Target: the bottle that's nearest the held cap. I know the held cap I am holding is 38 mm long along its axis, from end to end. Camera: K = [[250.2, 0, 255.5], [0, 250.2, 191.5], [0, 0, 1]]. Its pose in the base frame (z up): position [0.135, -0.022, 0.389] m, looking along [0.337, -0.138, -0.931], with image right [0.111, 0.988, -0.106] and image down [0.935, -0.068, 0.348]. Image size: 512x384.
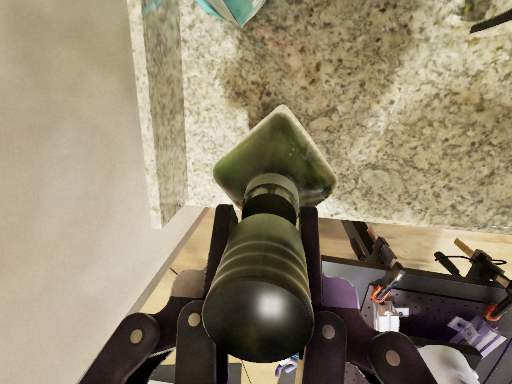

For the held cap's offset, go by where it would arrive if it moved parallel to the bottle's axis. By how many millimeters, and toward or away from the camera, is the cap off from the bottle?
1.8 mm away from the camera.
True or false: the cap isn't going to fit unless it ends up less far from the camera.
True
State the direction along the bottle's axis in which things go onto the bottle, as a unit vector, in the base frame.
[0.00, 0.00, -1.00]
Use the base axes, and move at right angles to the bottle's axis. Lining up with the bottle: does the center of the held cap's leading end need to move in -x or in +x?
-x
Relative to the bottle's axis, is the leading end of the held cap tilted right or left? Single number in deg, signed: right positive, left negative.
0
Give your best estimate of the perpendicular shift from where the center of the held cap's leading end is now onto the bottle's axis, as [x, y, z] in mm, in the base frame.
[-1.8, 0.1, 0.0]
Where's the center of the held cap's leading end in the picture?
(265, 247)
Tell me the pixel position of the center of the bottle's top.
(268, 219)
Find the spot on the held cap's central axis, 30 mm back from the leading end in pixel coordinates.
(259, 302)
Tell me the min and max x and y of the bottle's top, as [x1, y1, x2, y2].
[241, 193, 297, 243]
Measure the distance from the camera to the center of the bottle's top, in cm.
12.3 cm
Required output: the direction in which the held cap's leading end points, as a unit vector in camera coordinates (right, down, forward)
[0.10, -0.34, 0.94]
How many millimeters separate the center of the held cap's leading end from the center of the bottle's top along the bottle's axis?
22.2 mm
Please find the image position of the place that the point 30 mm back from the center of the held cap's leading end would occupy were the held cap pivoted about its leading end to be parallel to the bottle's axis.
(258, 303)
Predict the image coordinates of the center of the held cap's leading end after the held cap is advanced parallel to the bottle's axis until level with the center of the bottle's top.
(268, 222)
